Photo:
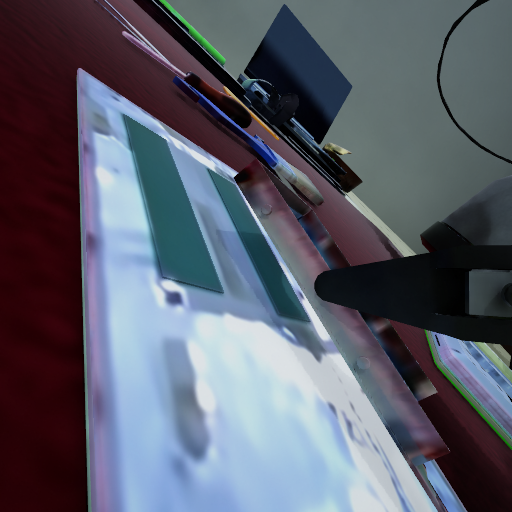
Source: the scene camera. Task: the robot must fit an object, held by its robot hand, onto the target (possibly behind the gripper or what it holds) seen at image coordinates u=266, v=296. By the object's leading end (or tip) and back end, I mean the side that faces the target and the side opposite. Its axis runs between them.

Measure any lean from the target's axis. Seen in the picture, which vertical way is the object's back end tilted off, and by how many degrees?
Down, 7°
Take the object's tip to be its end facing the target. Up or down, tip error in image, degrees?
Up 7°
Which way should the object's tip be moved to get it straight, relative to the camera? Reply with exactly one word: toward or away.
away
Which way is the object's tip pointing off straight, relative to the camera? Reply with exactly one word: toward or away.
toward
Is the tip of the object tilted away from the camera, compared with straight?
No
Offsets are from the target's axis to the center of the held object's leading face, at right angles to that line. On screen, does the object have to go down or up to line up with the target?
Up
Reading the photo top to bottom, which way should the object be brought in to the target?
Toward the top
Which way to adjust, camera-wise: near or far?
Near.
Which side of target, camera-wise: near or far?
Far.
